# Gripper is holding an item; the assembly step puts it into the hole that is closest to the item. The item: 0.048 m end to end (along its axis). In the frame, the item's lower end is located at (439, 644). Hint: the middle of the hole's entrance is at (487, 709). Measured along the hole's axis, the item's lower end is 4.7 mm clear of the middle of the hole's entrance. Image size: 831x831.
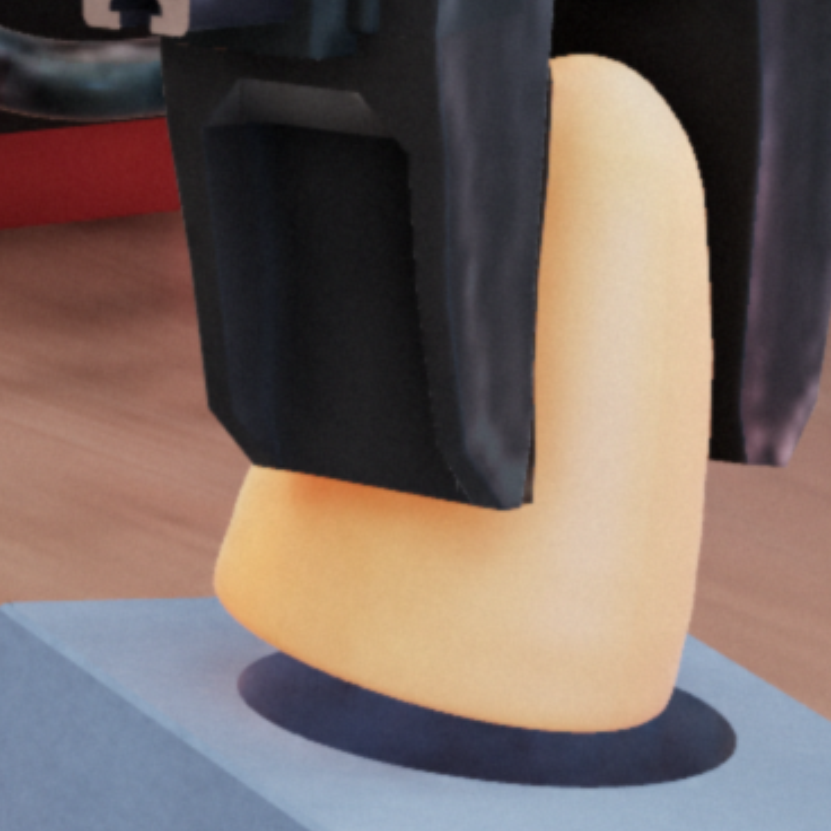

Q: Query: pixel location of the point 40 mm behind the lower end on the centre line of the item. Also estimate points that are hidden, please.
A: (575, 155)

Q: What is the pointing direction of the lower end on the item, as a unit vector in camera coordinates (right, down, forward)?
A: [-0.27, 0.91, 0.31]

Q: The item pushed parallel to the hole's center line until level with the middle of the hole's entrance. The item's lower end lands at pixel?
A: (432, 702)

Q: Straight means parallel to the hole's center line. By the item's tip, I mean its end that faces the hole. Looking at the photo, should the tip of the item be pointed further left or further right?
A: It should be pointed further right.

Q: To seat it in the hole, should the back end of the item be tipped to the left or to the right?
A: left

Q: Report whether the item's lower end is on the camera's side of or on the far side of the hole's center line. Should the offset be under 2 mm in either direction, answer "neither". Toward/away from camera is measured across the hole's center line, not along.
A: neither

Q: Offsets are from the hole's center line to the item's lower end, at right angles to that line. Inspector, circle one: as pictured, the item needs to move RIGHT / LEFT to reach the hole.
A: Right

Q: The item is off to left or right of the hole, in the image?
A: Left

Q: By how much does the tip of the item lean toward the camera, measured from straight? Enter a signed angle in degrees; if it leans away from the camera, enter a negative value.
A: -2°

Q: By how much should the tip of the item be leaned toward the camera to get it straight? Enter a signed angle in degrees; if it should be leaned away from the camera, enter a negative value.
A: 2°

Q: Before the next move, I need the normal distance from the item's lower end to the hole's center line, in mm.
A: 4 mm
